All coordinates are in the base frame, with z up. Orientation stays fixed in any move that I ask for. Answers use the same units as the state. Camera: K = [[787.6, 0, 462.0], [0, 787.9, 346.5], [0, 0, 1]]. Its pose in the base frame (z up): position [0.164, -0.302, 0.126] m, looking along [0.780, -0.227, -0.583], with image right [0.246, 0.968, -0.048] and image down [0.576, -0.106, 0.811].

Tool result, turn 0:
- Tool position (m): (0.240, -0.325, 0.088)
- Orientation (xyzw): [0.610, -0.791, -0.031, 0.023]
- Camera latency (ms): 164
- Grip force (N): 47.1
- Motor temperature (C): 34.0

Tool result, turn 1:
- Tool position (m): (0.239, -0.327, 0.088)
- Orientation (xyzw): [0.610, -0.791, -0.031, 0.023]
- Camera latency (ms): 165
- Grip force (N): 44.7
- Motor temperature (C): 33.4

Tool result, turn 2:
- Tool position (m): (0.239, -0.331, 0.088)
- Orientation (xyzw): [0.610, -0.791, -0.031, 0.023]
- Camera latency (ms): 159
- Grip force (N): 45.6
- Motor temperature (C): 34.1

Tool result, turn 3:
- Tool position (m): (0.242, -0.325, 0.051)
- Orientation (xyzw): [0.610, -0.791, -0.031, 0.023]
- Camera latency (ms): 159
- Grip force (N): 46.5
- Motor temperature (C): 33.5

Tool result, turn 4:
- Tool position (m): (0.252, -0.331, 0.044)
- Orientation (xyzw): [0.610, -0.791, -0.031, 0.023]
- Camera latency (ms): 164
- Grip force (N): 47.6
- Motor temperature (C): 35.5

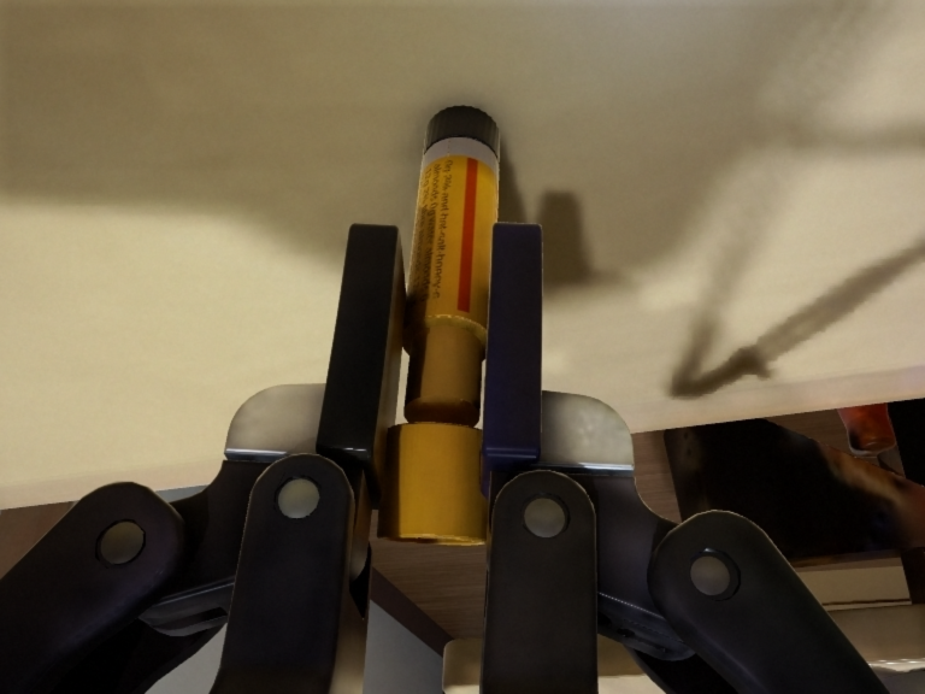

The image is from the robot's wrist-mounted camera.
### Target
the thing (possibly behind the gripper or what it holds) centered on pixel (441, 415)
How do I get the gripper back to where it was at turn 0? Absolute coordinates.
(0.240, -0.325, 0.088)
